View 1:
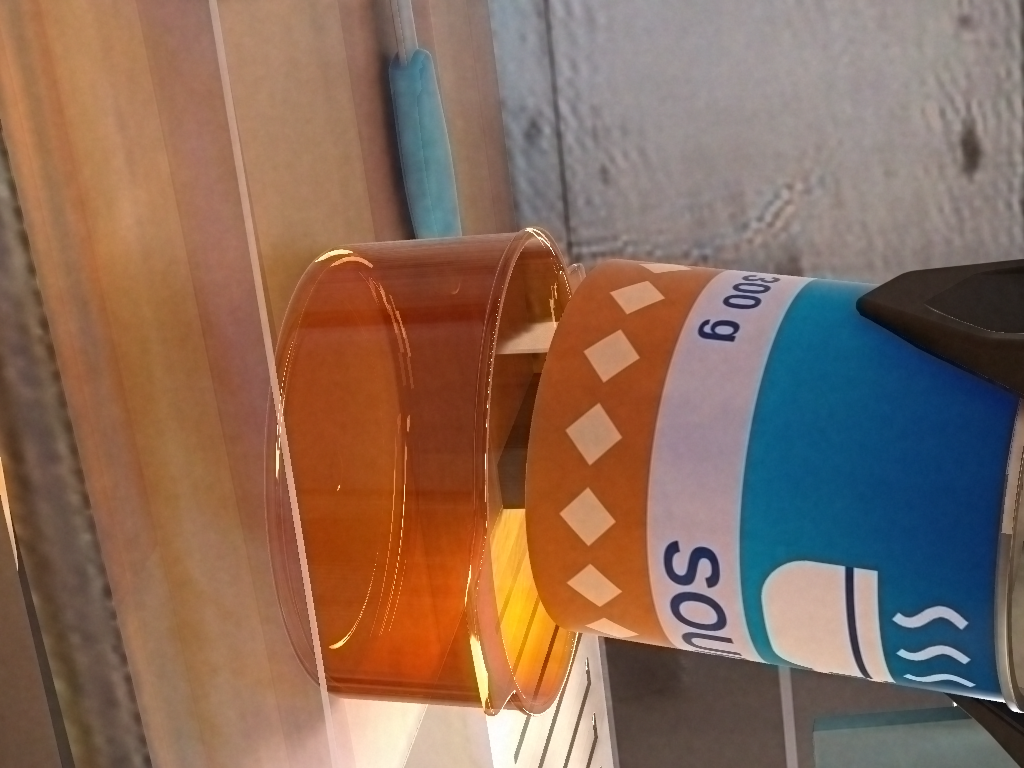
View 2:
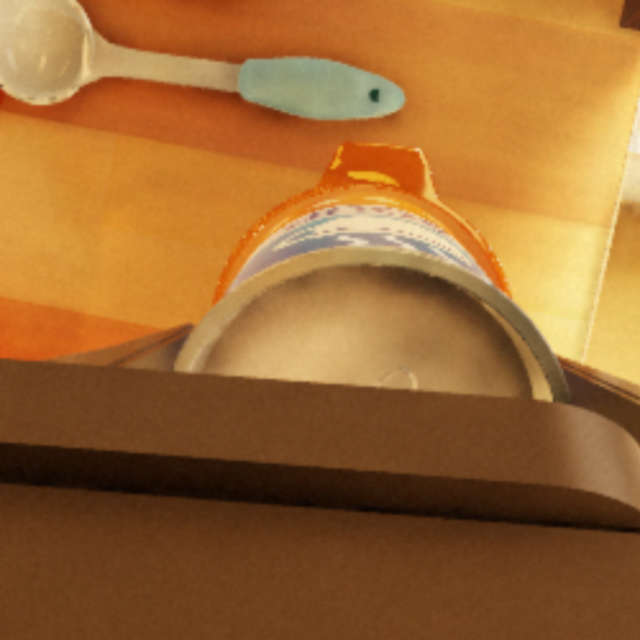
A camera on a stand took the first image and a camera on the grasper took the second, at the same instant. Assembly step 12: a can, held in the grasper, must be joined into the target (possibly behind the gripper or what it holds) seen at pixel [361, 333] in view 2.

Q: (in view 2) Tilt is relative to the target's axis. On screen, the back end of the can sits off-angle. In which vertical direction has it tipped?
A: Down
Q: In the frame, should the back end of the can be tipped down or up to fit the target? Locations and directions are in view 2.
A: up
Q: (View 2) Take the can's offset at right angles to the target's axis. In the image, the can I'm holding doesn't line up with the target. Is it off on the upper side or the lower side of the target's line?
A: upper
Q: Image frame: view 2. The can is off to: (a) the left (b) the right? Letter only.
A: a
